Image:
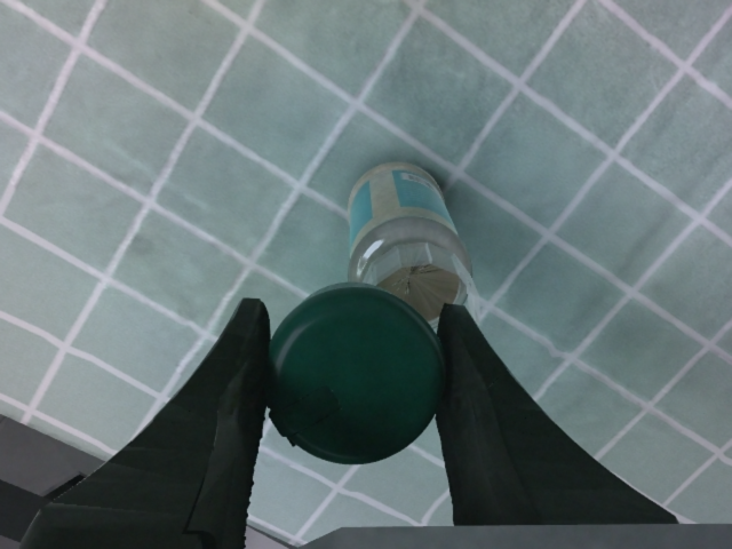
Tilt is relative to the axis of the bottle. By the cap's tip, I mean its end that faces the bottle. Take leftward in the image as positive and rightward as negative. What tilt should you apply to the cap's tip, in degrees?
-2°

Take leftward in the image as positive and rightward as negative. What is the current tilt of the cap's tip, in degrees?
2°

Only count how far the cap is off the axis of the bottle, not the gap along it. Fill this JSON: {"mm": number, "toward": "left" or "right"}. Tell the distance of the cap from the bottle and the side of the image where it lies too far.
{"mm": 18, "toward": "left"}

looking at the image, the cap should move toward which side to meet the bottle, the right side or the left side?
the right side

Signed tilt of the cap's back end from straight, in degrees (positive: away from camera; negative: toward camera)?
-14°
